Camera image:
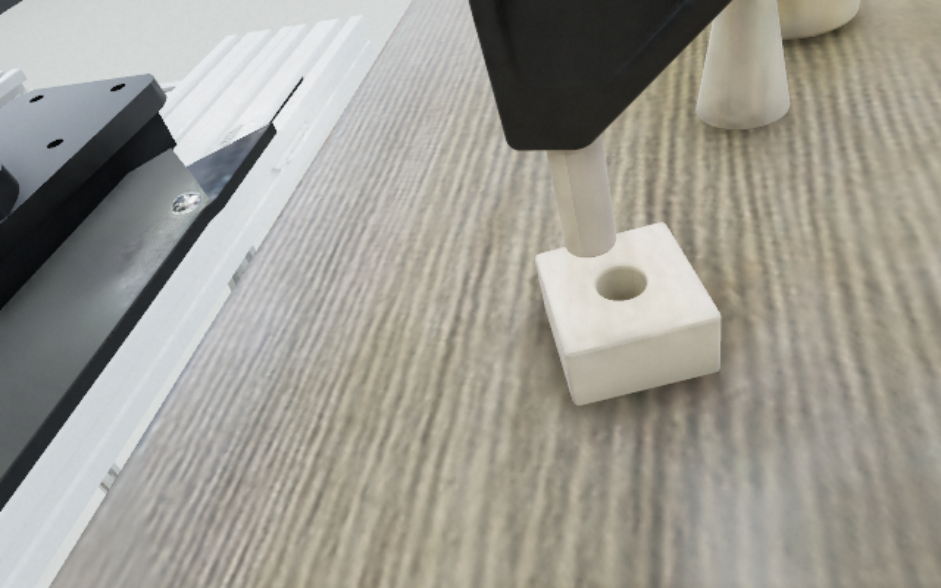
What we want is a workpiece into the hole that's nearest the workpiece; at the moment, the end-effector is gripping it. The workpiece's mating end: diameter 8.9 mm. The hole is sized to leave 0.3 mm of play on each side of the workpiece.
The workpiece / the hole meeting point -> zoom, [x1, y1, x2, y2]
[460, 40, 830, 410]
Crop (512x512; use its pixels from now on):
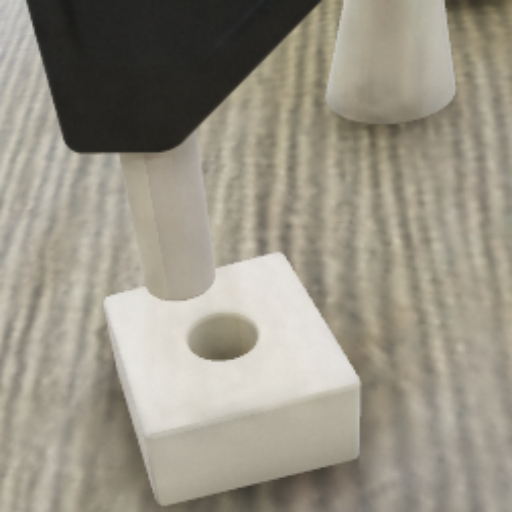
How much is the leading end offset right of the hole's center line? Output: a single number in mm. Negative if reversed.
-4.5
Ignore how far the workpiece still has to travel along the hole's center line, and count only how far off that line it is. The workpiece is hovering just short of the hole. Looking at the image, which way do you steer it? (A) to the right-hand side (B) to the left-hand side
A
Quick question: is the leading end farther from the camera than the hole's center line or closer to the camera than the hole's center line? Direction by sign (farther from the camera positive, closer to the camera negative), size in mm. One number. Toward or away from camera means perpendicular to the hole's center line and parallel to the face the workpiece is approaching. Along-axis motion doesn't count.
-7.5
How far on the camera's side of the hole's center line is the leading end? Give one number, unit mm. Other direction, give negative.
7.5
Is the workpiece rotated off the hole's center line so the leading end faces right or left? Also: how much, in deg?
Right, 1 degree
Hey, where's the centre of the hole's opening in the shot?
(222, 334)
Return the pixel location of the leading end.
(180, 281)
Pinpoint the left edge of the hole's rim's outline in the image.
(186, 338)
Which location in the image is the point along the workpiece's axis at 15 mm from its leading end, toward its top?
(164, 178)
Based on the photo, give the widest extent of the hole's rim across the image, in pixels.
72 px
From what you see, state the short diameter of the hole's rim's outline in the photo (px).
47 px
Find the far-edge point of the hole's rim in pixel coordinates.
(218, 311)
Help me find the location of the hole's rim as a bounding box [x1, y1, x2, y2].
[186, 311, 258, 358]
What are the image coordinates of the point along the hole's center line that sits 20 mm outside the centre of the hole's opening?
(209, 218)
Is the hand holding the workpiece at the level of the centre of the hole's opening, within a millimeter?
No
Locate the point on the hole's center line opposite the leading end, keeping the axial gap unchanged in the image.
(211, 240)
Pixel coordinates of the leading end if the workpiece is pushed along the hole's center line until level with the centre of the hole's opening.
(193, 375)
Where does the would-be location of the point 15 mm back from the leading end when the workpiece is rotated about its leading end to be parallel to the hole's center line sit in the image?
(166, 180)
